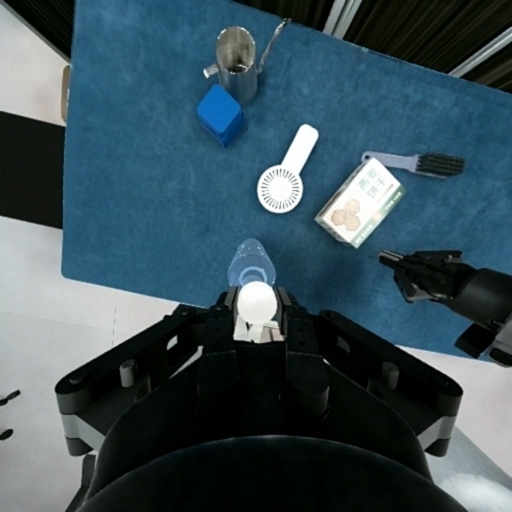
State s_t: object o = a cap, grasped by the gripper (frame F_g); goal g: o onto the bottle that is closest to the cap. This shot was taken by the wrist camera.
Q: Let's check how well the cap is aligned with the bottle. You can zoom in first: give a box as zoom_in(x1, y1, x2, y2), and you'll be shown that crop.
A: zoom_in(210, 230, 310, 330)
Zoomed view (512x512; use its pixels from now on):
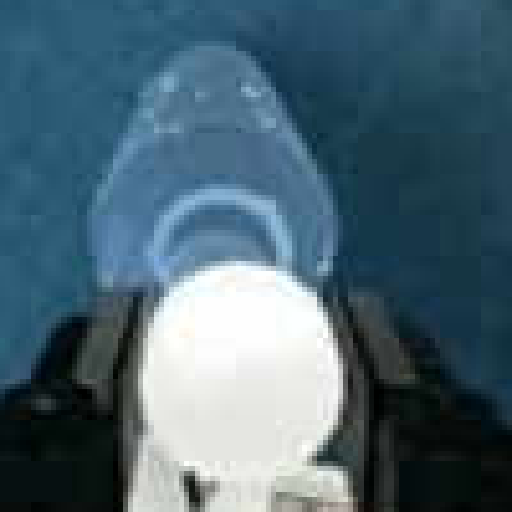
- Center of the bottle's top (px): [221, 258]
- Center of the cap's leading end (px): [239, 357]
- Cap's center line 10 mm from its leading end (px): [241, 378]
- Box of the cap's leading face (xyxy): [143, 263, 334, 450]
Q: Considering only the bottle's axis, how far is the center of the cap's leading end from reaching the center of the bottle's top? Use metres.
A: Can't tell exactly from this far: about 0.0340 to 0.0560 m. A closer look would settle it.
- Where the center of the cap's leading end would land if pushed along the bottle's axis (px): [231, 258]
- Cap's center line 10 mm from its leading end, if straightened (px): [241, 384]
